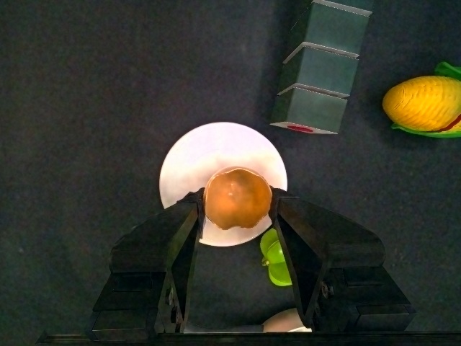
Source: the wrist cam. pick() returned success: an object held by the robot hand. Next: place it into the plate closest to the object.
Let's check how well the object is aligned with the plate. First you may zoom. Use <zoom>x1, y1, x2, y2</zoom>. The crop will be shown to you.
<zoom>130, 30, 350, 250</zoom>
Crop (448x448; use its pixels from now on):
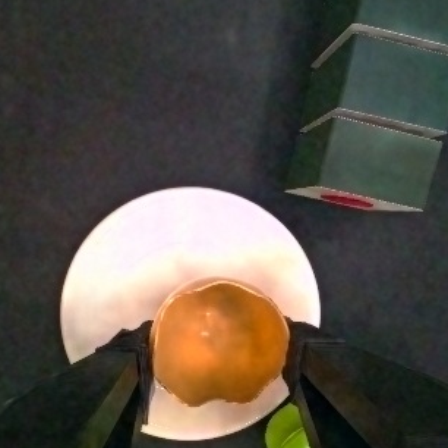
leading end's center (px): (205, 310)
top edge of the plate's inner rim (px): (191, 201)
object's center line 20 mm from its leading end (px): (215, 336)
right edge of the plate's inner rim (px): (306, 318)
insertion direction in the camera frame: [-0.08, -0.19, 0.98]
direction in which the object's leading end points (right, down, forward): [-0.16, -0.37, 0.92]
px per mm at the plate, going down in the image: 2.5
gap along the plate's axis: 5.8 mm
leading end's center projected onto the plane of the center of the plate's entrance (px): (204, 307)
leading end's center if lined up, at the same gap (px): (192, 325)
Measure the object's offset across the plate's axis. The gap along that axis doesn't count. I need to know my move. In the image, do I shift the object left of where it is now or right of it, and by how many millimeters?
Left of it, 4.9 mm
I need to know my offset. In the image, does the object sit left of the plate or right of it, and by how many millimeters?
Right of it, 4.9 mm
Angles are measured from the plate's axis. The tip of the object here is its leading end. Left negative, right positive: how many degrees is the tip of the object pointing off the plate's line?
-4°
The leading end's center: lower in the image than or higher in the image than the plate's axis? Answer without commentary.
higher
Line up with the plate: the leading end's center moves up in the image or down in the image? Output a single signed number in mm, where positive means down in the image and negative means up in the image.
5.4
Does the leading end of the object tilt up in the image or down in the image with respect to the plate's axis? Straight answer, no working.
up
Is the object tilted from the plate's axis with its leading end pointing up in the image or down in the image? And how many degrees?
11° up
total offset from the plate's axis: 7.3 mm
